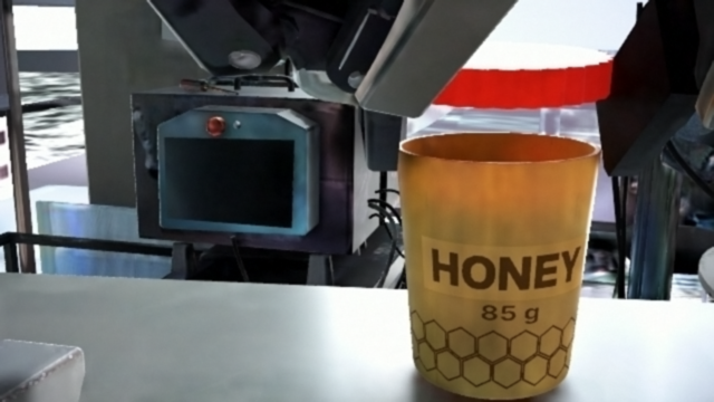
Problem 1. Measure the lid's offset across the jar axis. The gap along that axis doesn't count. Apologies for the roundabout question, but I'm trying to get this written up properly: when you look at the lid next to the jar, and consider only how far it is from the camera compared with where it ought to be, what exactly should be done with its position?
Move it closer to the camera
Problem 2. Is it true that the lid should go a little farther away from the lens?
No
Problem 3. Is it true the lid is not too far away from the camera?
No
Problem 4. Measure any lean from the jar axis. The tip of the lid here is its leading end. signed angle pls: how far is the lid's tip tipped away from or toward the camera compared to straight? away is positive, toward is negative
+5°
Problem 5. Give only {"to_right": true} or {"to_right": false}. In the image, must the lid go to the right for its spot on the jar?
{"to_right": true}
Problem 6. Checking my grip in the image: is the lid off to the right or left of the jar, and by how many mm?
Left, 1 mm
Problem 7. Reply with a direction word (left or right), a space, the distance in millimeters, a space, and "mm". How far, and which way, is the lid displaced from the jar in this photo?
left 1 mm
